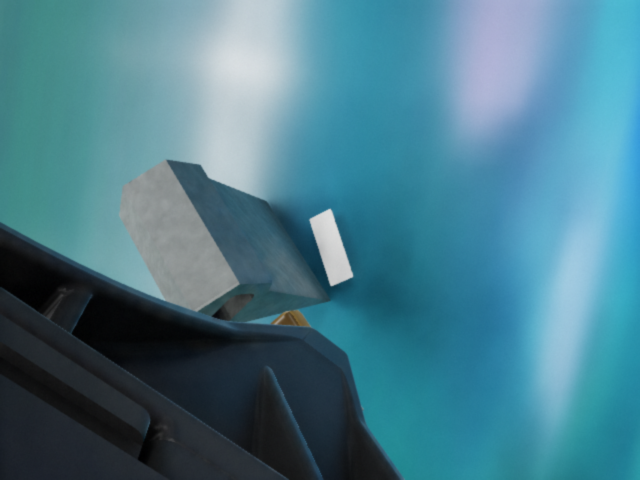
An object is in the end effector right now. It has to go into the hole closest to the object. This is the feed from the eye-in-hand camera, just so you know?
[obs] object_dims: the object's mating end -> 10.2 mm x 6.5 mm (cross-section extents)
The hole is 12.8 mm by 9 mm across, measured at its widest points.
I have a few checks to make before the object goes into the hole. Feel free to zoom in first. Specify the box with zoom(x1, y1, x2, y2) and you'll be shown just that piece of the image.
zoom(180, 220, 390, 430)
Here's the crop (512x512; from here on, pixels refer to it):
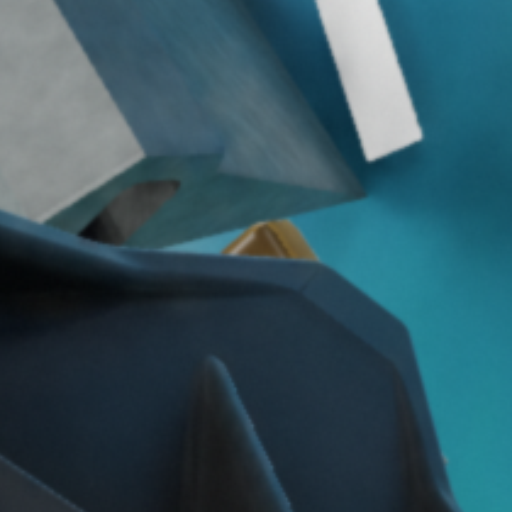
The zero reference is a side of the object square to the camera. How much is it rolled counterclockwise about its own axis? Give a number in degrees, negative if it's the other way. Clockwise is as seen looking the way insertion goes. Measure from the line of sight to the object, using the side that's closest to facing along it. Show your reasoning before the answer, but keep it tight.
Across its leading end, its midline runs from x=204, y=274 to x=276, y=212
Square to the camera, that would run from x=195, y=273 to x=283, y=214
So it's rolled about 26° counterclockwise
Answer: 26
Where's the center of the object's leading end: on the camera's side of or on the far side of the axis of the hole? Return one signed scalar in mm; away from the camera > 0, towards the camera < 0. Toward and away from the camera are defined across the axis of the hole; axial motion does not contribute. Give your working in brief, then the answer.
Leading end at x=239, y=243, hole at x=121, y=219
Gap along the axis ≈ 9.3 mm
Pushed straight in, it lands at x=192, y=165
Its miss has a component of 9.7 px towards the camera
Scale that way ≈ 3.62 px/mm
Offset = 9.7 / 3.62 = 2.7 mm
Answer: -2.7
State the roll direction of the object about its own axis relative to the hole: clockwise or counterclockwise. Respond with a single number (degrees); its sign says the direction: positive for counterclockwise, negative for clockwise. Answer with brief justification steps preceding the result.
Across its leading end, its midline runs from x=204, y=274 to x=276, y=212
Matched to the hole, that would run from x=207, y=274 to x=273, y=212
So it's rolled about 6° clockwise
Answer: -6
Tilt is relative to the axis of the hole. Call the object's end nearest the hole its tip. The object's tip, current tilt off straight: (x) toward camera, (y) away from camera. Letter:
x
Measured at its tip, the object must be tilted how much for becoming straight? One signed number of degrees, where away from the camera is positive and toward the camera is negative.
+4°
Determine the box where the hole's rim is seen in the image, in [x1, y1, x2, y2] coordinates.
[51, 178, 190, 261]
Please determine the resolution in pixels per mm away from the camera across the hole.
3.6
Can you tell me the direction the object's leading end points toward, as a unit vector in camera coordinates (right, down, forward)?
[-0.55, -0.78, 0.30]
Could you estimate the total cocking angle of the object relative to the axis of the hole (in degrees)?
4
